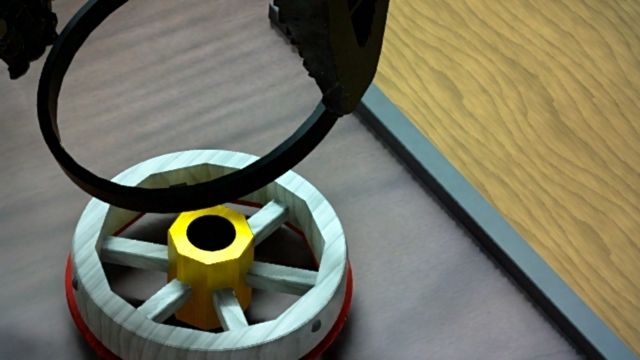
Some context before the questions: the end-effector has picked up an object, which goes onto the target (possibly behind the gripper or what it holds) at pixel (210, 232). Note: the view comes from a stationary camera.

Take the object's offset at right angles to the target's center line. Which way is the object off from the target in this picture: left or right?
left
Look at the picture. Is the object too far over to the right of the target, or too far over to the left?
left
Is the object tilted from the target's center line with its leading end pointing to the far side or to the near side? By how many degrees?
7 degrees to the far side
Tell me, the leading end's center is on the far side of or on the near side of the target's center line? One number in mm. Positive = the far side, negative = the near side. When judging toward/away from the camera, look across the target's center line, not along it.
+4
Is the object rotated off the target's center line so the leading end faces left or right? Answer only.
right
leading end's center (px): [200, 80]
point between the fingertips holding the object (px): [187, 75]
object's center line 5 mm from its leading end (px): [193, 65]
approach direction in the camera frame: [-0.07, 0.70, 0.71]
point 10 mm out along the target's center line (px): [211, 203]
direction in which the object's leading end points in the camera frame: [0.26, 0.59, 0.77]
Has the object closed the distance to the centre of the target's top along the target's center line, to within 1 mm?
no
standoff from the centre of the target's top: 45 mm
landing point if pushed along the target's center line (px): [196, 219]
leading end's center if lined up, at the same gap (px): [215, 94]
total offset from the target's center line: 6 mm
